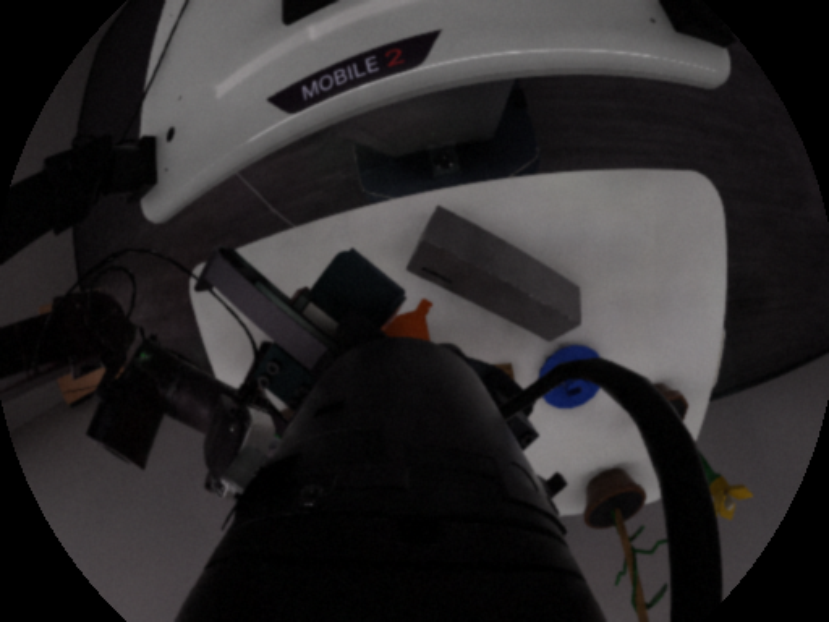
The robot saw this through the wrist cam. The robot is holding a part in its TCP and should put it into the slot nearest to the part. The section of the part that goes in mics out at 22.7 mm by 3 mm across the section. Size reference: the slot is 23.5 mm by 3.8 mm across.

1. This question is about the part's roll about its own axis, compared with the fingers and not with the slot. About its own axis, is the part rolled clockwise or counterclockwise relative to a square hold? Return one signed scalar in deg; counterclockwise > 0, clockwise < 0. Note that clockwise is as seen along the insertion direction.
12
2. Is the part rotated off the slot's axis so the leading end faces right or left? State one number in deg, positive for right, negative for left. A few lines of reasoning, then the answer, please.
Leading end at (427, 301)
30 mm back along its center line: (407, 335)
If it were straight, that would be at (414, 339)
The difference has a component of 8.4 px left
At about 1.6 px/mm, that's 8.4 / 1.6 = 5.2 mm
Its tail end leans asin(5.2 / 30) = 10° that way, so its leading end points right
Answer: 10
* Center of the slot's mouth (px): (437, 275)
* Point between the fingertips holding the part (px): (403, 338)
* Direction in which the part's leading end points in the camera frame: [0.45, -0.71, 0.54]
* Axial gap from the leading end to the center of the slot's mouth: 22.9 mm
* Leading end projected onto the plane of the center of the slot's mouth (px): (436, 276)
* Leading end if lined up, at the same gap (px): (428, 300)
